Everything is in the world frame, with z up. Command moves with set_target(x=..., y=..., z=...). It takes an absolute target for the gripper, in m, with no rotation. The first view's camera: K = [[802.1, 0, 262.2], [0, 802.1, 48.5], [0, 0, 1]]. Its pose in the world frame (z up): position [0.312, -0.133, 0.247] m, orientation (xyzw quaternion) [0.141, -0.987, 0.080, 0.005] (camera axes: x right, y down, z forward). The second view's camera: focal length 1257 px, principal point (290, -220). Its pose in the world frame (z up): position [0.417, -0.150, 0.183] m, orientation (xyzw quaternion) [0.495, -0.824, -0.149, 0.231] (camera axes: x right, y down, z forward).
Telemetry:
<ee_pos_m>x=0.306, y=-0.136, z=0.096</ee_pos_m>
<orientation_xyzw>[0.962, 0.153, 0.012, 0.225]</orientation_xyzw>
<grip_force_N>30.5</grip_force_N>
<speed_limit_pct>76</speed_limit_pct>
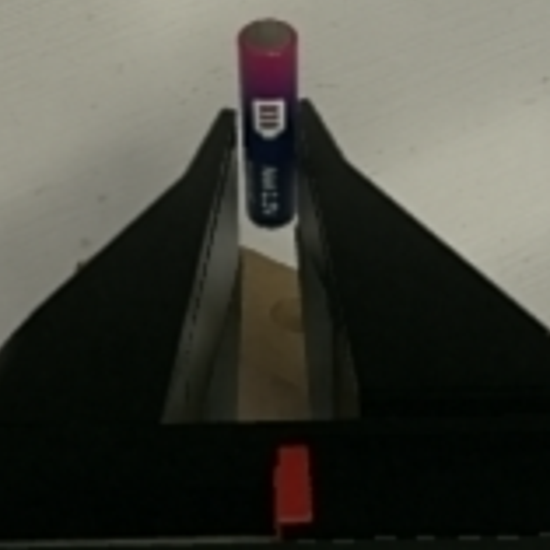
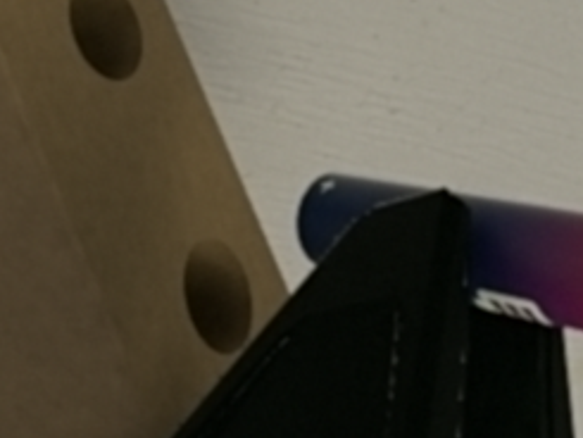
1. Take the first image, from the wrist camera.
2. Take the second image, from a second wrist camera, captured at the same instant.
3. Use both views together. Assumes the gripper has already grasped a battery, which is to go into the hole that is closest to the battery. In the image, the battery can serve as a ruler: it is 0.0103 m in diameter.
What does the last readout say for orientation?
[0.962, 0.153, 0.012, 0.225]
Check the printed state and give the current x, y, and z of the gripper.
x=0.306, y=-0.136, z=0.096
